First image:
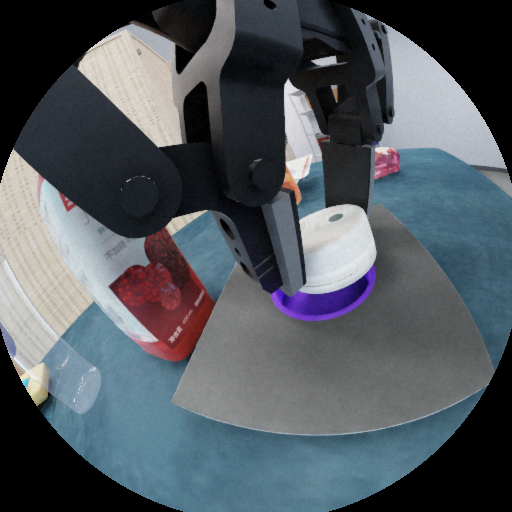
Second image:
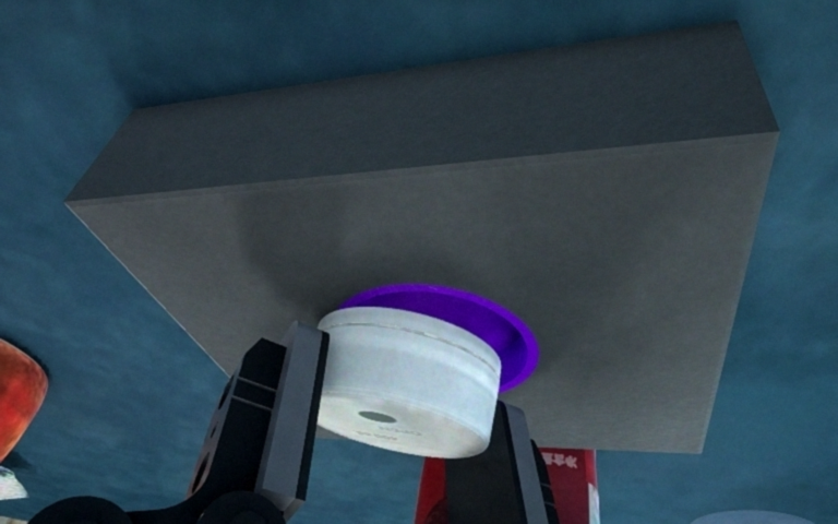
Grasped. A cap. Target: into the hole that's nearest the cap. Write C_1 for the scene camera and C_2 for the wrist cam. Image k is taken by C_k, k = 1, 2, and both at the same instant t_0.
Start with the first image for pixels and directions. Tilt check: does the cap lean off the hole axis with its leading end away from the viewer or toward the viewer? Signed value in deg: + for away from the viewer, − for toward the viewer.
-6

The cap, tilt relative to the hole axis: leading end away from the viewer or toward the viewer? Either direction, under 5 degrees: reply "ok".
toward

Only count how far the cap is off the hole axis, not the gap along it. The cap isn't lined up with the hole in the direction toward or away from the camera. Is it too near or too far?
Too far

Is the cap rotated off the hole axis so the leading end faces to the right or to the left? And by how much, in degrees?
8 degrees right

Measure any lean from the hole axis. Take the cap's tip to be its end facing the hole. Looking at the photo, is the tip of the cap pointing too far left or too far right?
It's pointing too far right.
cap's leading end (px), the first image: (331, 261)
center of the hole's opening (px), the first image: (321, 275)
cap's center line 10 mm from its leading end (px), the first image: (323, 241)
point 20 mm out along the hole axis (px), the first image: (310, 235)
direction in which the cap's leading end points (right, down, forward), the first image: [0.49, 0.81, 0.32]
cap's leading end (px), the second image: (408, 349)
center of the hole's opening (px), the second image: (432, 348)
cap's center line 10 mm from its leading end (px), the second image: (398, 393)
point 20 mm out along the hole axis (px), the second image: (419, 432)
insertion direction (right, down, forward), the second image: [0.15, -0.76, 0.63]
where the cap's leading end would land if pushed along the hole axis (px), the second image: (411, 335)
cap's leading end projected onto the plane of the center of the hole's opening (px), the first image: (332, 267)

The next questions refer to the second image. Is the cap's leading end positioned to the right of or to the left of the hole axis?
left

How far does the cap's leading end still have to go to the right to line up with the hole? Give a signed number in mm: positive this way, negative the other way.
5

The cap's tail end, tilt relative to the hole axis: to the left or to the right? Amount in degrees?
3 degrees left

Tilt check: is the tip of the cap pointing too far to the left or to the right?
right
